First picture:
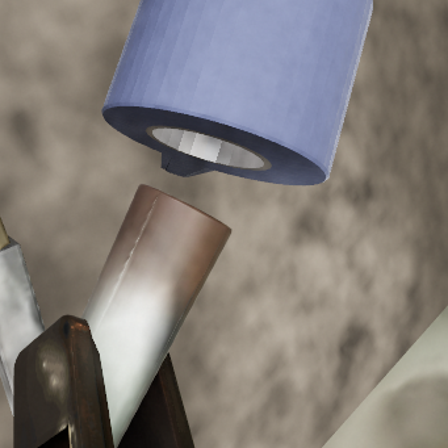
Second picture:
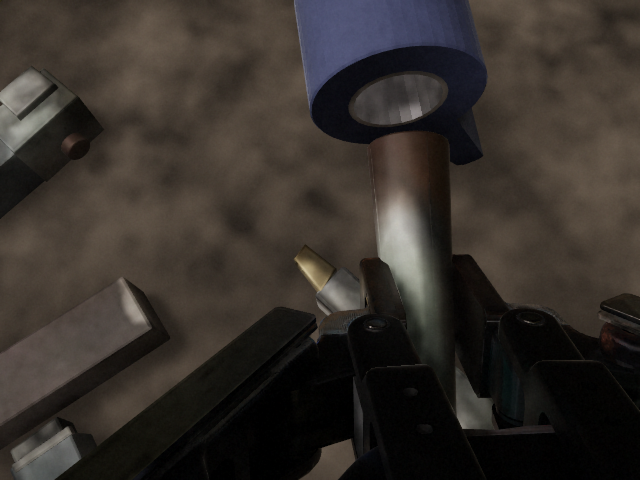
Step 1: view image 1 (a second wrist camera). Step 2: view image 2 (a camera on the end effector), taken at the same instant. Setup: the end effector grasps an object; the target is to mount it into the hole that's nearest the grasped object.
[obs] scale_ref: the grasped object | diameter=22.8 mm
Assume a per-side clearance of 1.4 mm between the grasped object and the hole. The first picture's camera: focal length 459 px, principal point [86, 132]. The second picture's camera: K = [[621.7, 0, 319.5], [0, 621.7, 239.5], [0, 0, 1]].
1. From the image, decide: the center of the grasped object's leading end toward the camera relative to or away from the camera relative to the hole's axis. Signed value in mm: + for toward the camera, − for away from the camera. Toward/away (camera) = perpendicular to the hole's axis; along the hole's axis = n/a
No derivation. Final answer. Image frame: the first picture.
-1.5
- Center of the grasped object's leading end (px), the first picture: [185, 206]
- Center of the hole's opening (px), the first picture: [206, 149]
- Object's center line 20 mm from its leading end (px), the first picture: [145, 287]
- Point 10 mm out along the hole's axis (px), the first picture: [193, 190]
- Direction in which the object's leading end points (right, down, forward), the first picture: [0.46, -0.88, 0.11]
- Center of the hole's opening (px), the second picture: [398, 101]
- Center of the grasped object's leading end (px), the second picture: [407, 146]
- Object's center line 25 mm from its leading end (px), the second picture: [413, 233]
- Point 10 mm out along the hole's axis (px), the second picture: [404, 132]
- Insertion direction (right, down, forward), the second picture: [-0.13, -0.93, 0.33]
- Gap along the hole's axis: 13.6 mm
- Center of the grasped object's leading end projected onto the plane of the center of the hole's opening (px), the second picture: [399, 103]
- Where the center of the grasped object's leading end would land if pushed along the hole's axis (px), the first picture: [202, 149]
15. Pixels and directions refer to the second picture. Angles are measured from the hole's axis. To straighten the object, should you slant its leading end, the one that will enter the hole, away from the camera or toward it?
away
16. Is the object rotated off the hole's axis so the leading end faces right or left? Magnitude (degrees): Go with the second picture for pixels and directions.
7 degrees right
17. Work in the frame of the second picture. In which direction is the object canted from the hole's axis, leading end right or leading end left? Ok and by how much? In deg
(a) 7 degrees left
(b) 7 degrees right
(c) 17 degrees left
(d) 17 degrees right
b
